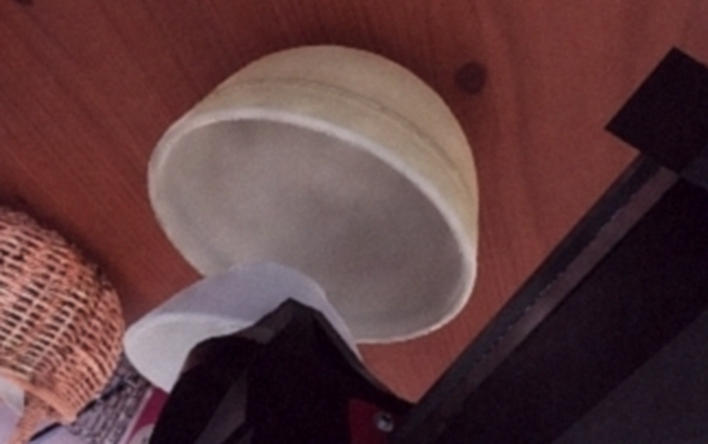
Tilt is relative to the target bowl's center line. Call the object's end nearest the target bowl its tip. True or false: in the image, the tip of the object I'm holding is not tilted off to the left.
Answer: False

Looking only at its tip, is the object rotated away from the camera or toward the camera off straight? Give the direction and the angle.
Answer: Away from the camera, 3°

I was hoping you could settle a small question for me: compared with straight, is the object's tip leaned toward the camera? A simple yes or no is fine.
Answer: No

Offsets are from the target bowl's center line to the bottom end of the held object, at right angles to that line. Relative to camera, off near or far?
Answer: Far
